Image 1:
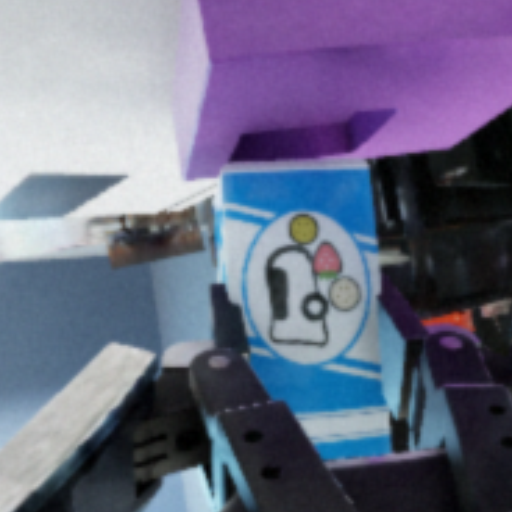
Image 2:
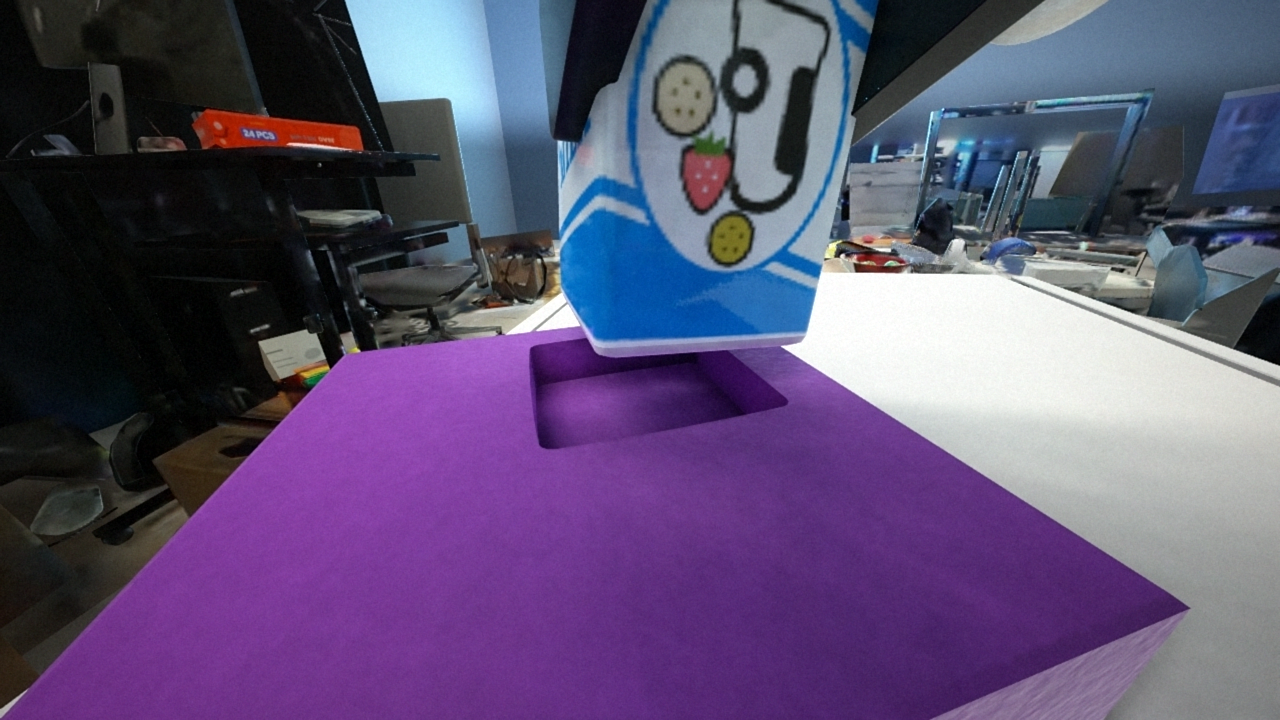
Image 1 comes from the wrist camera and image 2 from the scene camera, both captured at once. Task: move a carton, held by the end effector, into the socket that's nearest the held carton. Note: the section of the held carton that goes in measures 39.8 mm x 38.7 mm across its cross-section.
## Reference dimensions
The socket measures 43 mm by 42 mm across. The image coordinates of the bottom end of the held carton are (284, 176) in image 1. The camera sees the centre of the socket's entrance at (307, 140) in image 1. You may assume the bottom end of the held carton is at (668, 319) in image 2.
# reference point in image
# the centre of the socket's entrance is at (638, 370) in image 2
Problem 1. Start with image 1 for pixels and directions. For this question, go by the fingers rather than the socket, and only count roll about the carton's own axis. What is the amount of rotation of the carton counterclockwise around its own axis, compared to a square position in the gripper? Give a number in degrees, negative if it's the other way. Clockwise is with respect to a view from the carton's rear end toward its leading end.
-1.2
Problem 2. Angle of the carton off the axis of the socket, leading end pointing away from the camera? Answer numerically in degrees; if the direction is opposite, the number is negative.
1.2
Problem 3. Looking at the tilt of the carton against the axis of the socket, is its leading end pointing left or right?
right
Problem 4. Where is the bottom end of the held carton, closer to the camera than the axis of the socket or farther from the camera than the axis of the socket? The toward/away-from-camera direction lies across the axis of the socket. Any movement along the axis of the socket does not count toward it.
farther
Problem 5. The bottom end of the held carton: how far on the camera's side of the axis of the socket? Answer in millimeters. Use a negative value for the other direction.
-2
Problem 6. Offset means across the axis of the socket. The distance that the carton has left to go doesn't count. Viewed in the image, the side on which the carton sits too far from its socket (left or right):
Left
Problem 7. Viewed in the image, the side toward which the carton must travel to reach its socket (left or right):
Right
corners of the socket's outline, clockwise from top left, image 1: (245, 123), (403, 106), (354, 153), (225, 169)
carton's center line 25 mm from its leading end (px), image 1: (291, 266)
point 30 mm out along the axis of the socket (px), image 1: (327, 246)
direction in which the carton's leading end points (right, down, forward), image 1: [-0.05, -0.98, 0.20]
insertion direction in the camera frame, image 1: [-0.15, -0.97, 0.20]
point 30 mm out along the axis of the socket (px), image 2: (632, 210)
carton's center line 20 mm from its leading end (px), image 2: (677, 214)
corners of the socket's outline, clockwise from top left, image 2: (527, 345), (695, 323), (796, 406), (535, 454)
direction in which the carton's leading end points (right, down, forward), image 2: [-0.06, 0.92, 0.39]
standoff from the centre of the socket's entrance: 9 mm
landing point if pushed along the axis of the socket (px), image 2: (668, 357)
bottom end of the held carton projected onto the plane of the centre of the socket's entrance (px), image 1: (278, 147)
